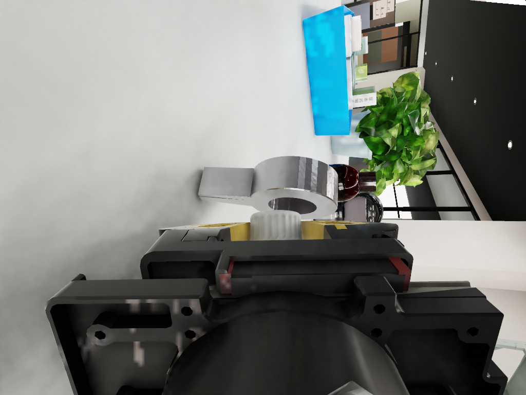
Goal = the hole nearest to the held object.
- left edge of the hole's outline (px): (268, 204)
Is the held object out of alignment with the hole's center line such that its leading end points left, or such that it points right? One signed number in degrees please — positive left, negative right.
8
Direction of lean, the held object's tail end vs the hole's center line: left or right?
right
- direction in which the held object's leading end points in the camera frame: [-0.02, -0.97, 0.25]
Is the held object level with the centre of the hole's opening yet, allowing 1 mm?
no
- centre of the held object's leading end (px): (275, 214)
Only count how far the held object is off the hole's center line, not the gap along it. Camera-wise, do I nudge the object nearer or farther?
farther
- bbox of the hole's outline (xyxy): [268, 197, 316, 214]
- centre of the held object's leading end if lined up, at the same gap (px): (290, 221)
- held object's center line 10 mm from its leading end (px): (275, 231)
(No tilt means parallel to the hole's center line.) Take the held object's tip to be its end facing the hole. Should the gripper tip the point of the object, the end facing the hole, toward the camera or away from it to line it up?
Away from it
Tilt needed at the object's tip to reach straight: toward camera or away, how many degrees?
Away, 7°
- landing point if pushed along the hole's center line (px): (277, 198)
